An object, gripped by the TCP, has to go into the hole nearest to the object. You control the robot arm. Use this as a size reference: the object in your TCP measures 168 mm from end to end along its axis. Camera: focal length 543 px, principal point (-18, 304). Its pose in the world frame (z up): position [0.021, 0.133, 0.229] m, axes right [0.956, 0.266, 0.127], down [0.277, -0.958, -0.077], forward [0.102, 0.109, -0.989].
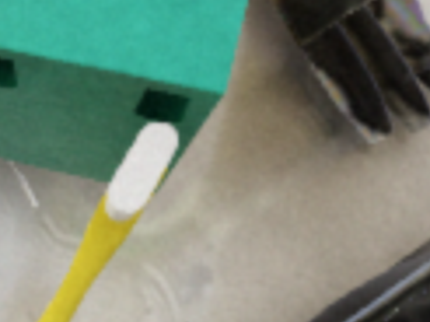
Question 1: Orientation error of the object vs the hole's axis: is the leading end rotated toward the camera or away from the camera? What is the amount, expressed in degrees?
Away, 9°
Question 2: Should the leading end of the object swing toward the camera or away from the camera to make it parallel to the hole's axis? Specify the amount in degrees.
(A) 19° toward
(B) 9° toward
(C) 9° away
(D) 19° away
B
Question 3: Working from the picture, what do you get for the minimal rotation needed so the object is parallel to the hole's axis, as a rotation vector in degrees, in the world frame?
[3, 0, 16]
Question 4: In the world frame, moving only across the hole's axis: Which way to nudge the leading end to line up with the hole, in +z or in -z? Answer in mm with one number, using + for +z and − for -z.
1.1
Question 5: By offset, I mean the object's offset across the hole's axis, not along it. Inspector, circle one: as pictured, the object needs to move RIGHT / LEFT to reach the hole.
Left
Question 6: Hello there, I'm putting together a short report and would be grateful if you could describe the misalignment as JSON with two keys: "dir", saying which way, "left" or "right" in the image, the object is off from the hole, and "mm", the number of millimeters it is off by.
{"dir": "right", "mm": 1.9}
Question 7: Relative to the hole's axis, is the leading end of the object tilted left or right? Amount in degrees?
Right, 14°
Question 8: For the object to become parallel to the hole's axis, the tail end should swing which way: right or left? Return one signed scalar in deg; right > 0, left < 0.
14
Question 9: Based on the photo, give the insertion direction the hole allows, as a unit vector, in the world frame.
[0.00, 1.00, 0.00]
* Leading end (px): (161, 135)
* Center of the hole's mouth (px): (162, 107)
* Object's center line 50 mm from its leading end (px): (79, 277)
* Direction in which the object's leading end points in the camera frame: [0.52, -0.84, 0.19]
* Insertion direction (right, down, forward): [0.27, -0.96, 0.11]
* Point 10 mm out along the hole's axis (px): (154, 139)
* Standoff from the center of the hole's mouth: 7.6 mm
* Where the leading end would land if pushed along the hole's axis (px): (167, 111)
